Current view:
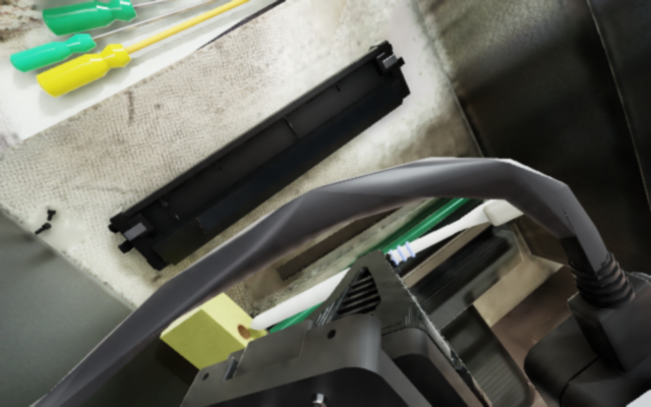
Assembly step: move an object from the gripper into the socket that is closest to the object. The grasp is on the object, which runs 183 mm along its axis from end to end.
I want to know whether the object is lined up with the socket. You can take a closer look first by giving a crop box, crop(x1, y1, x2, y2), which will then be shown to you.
crop(220, 280, 330, 390)
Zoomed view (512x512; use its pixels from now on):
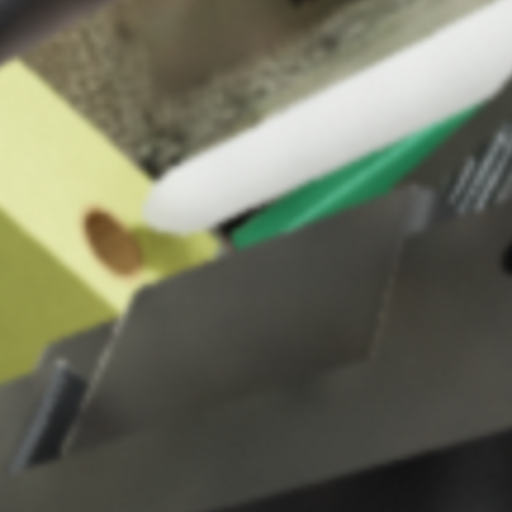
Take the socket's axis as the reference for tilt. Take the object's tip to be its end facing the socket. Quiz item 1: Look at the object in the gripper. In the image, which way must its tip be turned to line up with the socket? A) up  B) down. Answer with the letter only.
B
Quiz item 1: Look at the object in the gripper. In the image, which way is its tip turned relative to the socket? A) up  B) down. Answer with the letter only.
A
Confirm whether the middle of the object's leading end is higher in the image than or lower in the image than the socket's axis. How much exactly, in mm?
higher, 0.1 mm
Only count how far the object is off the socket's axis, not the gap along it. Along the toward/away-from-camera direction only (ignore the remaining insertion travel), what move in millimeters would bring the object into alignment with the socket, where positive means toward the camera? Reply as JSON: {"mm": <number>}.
{"mm": 1.6}
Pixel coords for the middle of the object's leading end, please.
(151, 217)
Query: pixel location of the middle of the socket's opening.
(111, 243)
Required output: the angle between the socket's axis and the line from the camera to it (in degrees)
46°
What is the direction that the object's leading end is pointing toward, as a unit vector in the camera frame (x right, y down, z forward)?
[-0.80, 0.49, 0.34]
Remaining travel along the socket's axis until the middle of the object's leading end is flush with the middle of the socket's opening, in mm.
6.9 mm
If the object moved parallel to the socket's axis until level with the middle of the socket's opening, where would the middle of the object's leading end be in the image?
(118, 237)
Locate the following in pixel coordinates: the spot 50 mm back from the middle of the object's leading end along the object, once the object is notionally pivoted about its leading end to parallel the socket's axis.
(412, 57)
